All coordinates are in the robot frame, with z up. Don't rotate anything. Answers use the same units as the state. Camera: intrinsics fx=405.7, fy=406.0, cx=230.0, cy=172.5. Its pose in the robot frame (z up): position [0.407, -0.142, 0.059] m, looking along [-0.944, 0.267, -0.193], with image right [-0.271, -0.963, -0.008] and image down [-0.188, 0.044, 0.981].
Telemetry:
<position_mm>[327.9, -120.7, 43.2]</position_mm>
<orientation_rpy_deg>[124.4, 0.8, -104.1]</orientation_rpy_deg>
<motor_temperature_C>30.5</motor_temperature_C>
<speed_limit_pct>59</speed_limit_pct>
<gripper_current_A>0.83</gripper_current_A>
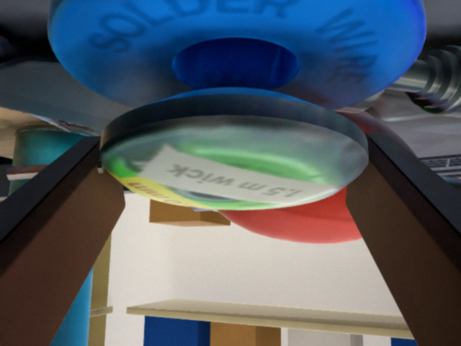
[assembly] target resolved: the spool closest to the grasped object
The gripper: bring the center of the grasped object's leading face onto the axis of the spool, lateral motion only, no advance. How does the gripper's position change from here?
[12.7, -3.8, 0.0]

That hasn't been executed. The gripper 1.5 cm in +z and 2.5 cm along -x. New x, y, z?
[302.9, -120.7, 58.2]
